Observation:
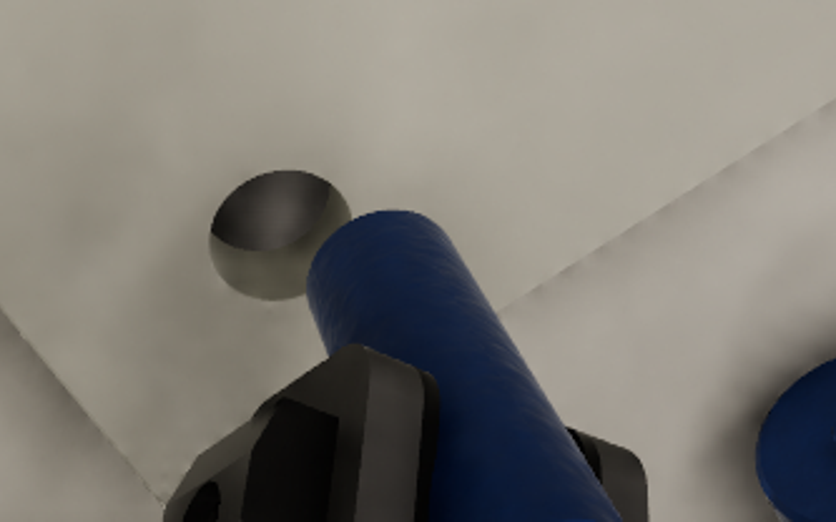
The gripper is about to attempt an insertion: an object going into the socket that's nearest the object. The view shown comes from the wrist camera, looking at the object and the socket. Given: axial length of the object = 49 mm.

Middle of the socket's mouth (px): (281, 237)
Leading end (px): (381, 277)
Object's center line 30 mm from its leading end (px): (471, 457)
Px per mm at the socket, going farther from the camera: 7.5
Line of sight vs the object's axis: 33.4 degrees
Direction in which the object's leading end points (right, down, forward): [-0.26, -0.34, 0.91]
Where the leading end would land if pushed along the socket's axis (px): (332, 176)
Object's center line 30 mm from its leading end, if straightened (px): (468, 454)
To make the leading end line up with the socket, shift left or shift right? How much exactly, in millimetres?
Left, 8 mm
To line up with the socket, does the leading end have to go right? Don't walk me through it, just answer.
No
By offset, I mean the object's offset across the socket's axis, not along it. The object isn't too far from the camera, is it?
No, it isn't.
